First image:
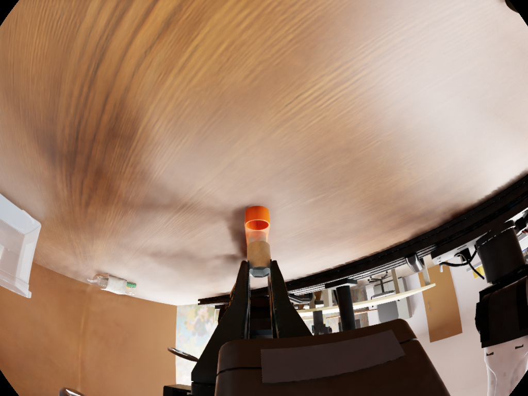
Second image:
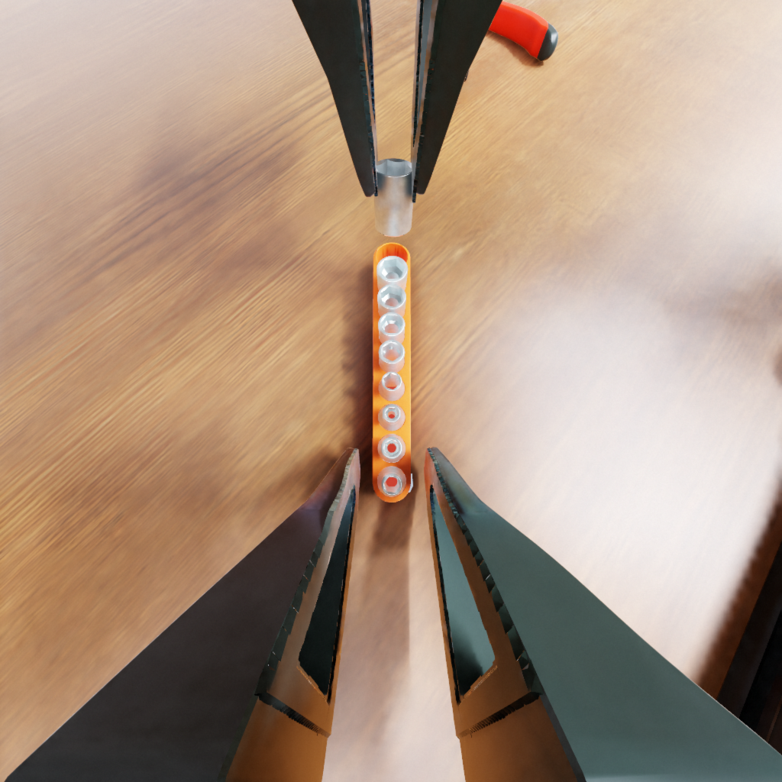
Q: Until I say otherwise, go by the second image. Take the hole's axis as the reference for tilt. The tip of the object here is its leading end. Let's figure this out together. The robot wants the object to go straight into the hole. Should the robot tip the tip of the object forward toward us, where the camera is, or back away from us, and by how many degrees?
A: Back away from us, 14 degrees.
